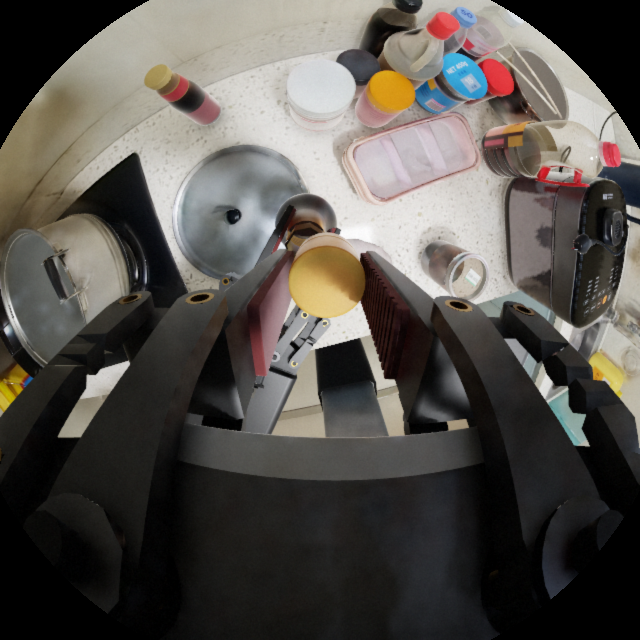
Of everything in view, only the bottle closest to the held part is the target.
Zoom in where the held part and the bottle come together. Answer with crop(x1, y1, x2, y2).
crop(260, 190, 400, 330)
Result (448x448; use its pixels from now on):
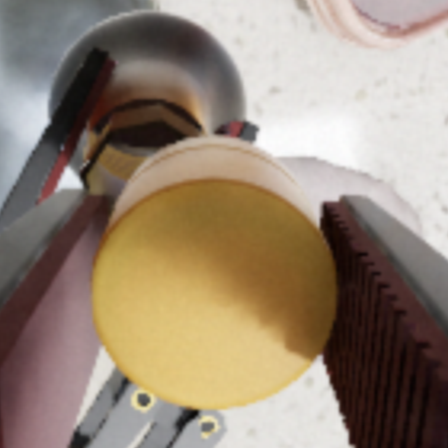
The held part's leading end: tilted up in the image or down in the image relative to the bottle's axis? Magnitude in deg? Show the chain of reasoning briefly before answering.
Leading end at (213, 230)
30 mm back along its center line: (213, 297)
If it were straight, that would be at (231, 287)
The difference has a component of 10.6 px down in the image
At about 7.02 px/mm, that's 10.6 / 7.02 = 1.5 mm
Its rear end leans asin(1.5 / 30) = 3° that way, so its leading end points up in the image
Answer: 3 degrees up
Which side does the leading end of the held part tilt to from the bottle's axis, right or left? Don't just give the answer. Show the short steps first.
Leading end at (213, 230)
30 mm back along its center line: (213, 297)
If it were straight, that would be at (231, 287)
The difference has a component of 17.6 px left
At about 7.43 px/mm, that's 17.6 / 7.43 = 2.4 mm
Its rear end leans asin(2.4 / 30) = 5° that way, so its leading end points right
Answer: Right
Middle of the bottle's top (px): (148, 186)
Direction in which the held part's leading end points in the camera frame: [0.02, -0.51, 0.86]
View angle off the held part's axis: 18 degrees
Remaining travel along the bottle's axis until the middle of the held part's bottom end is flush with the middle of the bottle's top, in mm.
Hard to tell when looking along the axis: about 19 to 37 mm. A look from the side would settle it.
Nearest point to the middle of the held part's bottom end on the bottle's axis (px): (149, 222)
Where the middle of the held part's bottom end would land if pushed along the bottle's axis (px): (201, 192)
